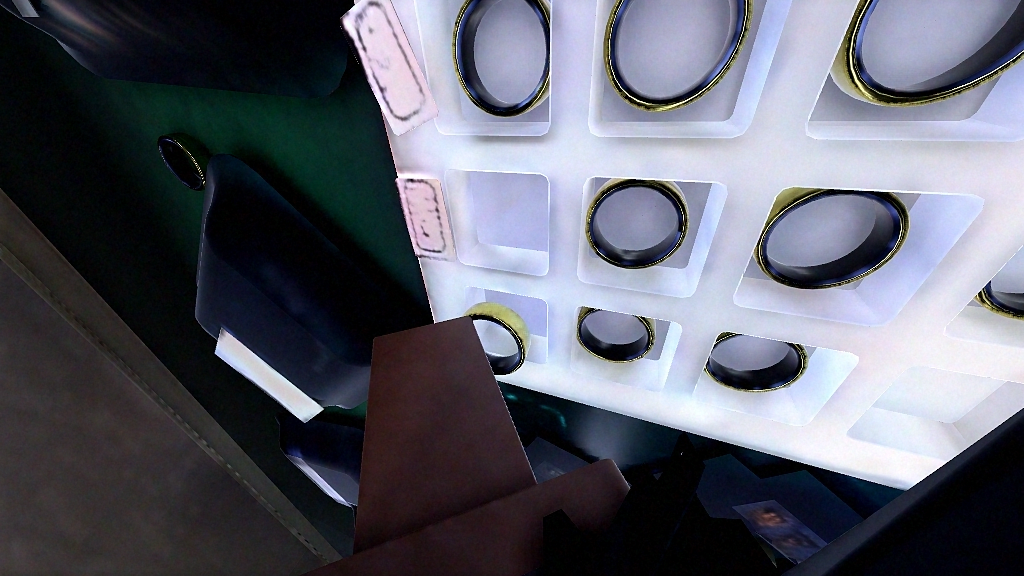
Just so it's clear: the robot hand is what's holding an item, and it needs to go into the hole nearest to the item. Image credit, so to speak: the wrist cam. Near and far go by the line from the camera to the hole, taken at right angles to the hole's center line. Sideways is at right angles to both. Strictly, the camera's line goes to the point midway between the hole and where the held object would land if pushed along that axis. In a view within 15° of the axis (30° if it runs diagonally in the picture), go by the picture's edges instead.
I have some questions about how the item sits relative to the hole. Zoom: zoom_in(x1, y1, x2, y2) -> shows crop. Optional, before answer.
zoom_in(430, 220, 620, 410)
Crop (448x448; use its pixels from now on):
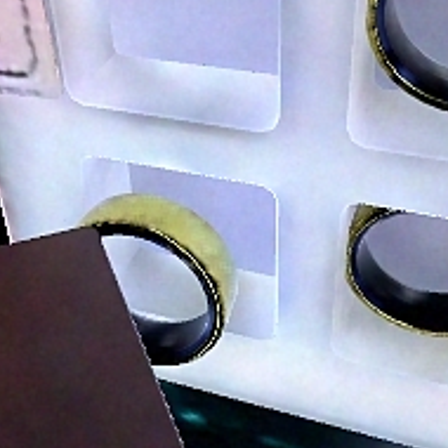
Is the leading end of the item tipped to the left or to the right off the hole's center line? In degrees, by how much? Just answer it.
1° left
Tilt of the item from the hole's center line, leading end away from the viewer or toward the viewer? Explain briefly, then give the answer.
If it were straight, the item would be seen about 49° from end-on
It's seen about 43° from end-on
Its back end leans 49 - 43 = 6° toward the viewer, so its leading end points away from the viewer
Answer: Away
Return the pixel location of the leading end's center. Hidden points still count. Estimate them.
(155, 265)
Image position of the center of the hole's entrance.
(179, 251)
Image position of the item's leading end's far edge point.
(125, 317)
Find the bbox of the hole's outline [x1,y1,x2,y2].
[78, 154, 276, 341]
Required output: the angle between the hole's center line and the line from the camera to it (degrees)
47
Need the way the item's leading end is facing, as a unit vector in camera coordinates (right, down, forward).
[0.30, -0.49, 0.82]
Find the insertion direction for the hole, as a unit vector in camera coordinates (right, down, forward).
[0.35, -0.55, 0.76]
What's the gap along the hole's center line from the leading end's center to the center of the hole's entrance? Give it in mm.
4.3 mm
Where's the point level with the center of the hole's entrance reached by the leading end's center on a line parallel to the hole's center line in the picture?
(167, 244)
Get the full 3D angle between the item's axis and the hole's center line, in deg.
6
